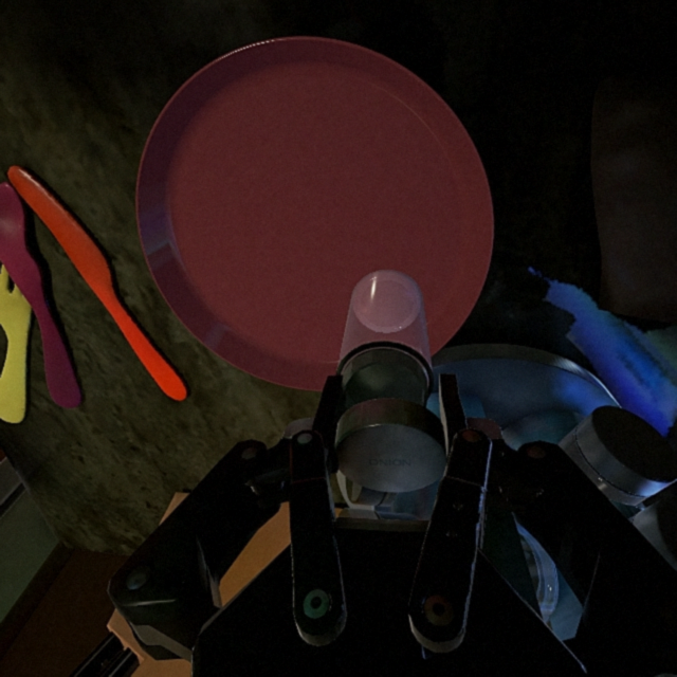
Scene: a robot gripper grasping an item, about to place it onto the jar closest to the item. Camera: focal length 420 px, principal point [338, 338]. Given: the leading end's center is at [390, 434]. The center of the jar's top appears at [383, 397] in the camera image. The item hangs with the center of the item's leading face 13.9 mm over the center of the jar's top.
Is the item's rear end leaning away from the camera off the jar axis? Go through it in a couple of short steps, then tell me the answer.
Leading end at [390, 434]
10 mm back along its center line: [389, 455]
If it were straight, that would be at [389, 453]
The difference has a component of 2.0 px away from the camera
At about 1.82 px/mm, that's 2.0 / 1.82 = 1.1 mm
Its rear end leans asin(1.1 / 10) = 6° that way, so its leading end points toward the camera
=> yes
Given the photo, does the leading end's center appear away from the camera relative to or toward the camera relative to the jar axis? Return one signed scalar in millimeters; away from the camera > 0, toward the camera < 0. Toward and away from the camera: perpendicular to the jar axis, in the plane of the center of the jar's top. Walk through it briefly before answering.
Leading end at [390, 434], jar at [383, 397]
Gap along the axis ≈ 13.9 mm
Pushed straight on, it lands at [390, 411]
Its miss has a component of 13.7 px away from the camera
Scale that way ≈ 1.79 px/mm
Offset = 13.7 / 1.79 = 7.7 mm
=> 7.7
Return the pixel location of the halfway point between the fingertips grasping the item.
[390, 391]
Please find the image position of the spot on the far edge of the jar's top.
[382, 430]
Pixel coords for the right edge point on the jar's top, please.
[428, 399]
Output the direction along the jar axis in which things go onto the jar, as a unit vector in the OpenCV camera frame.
[0.11, -0.53, 0.84]
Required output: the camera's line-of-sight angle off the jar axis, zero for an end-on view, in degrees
40 degrees
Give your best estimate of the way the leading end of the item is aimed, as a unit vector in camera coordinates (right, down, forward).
[0.11, -0.62, 0.77]
